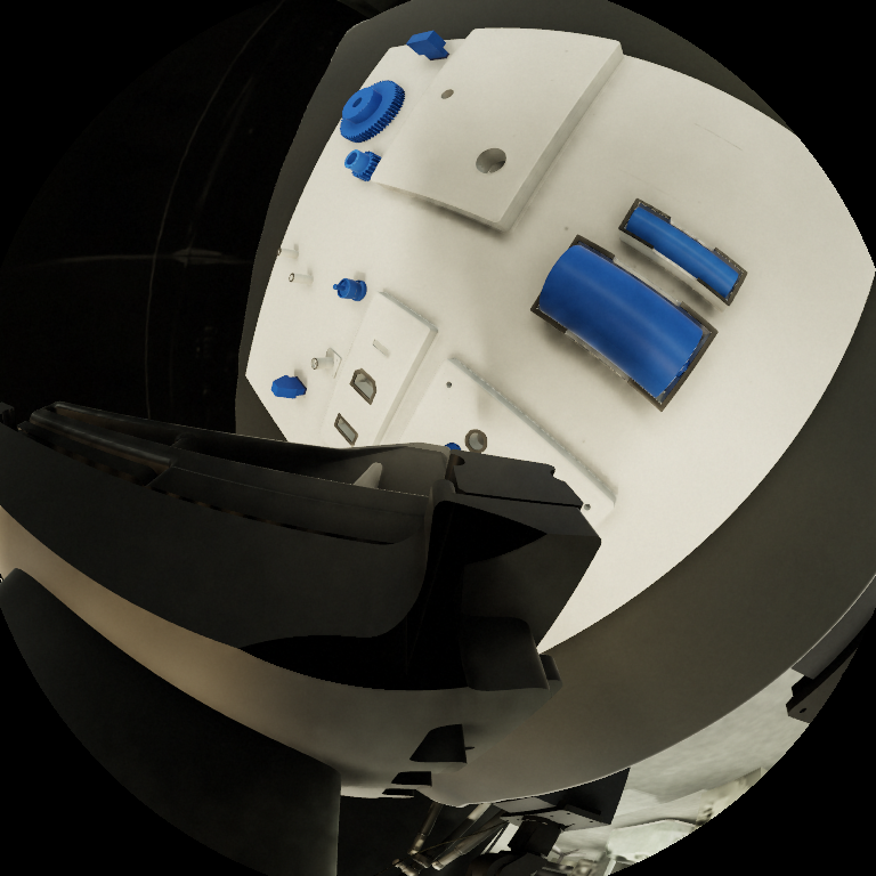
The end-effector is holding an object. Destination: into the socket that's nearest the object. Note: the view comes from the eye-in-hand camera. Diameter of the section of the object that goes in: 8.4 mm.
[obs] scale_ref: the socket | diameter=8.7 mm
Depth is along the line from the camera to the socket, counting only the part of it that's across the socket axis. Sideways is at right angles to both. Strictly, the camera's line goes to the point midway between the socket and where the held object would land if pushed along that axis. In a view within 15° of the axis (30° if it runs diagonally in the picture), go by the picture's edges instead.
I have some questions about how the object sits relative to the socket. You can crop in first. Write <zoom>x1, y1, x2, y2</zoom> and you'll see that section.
<zoom>420, 380, 540, 500</zoom>
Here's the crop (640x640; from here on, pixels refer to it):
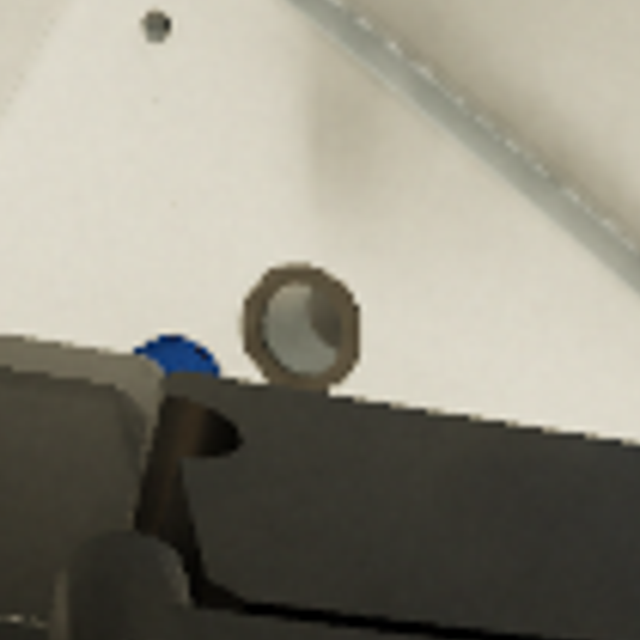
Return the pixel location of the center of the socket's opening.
[300, 330]
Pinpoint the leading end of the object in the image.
[177, 383]
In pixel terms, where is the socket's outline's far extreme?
[263, 346]
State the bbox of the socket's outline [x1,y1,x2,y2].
[259, 284, 343, 376]
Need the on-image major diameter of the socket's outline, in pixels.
95 px
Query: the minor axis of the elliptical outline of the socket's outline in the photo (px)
81 px
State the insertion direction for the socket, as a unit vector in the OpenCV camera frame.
[0.56, -0.18, 0.81]
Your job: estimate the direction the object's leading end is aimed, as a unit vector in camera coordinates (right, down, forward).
[0.42, -0.24, 0.88]
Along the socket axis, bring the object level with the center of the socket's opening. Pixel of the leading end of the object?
[326, 320]
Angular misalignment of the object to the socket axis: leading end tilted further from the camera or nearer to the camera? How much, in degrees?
Hard to tell from this view: somewhere between 7.0° nearer and 25.0° further. A closer look or another angle would help.
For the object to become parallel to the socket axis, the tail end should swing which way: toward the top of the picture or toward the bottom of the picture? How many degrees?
Unclear from this view: probably between 11.0° up and 21.0° down. I'd look again from closer, or from another side.
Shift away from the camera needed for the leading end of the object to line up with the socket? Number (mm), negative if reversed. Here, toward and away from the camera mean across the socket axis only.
3.0
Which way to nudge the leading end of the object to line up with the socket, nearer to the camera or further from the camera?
further
